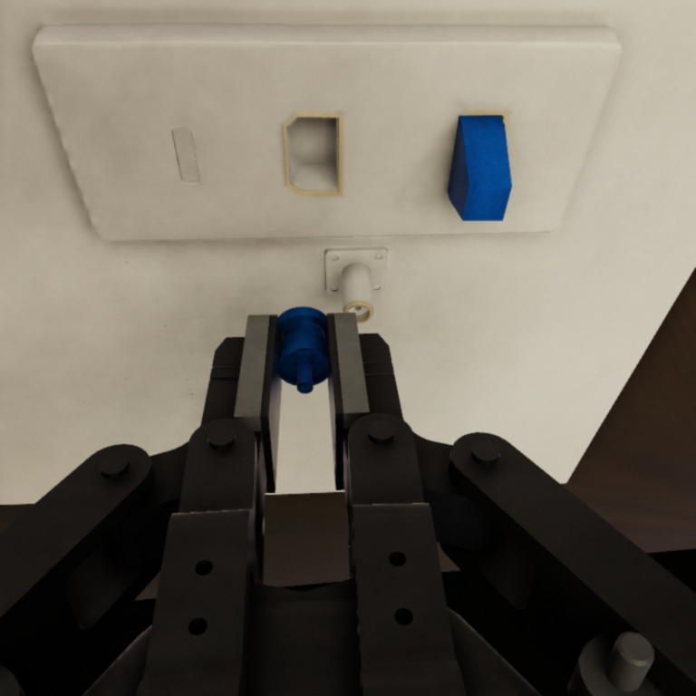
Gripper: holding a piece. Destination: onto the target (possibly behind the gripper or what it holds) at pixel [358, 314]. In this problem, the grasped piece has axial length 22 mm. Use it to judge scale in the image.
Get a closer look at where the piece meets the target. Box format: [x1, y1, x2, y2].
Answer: [190, 200, 440, 450]
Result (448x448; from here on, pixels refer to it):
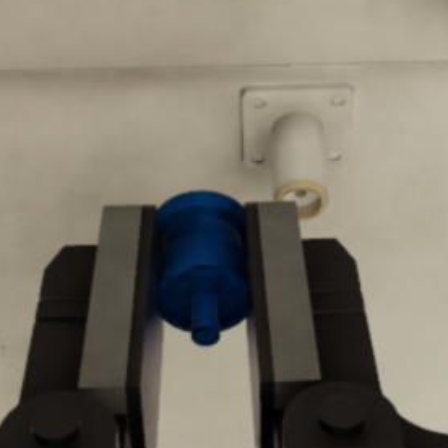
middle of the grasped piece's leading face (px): x=201, y=225
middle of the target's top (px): x=301, y=204
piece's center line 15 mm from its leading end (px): x=203, y=300
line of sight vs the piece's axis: 40.7 degrees
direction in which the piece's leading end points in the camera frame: [-0.06, -0.68, 0.73]
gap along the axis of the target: 10.0 mm
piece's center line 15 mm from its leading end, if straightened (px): x=203, y=312
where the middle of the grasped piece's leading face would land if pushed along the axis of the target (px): x=200, y=172

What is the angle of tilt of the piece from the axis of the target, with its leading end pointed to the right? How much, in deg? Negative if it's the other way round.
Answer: -0.6

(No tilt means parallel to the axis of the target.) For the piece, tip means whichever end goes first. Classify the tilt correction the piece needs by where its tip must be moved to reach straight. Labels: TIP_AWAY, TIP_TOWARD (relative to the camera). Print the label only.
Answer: TIP_TOWARD

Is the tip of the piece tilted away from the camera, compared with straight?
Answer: Yes

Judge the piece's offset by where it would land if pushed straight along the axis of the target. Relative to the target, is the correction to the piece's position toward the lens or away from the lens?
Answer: Away from the lens
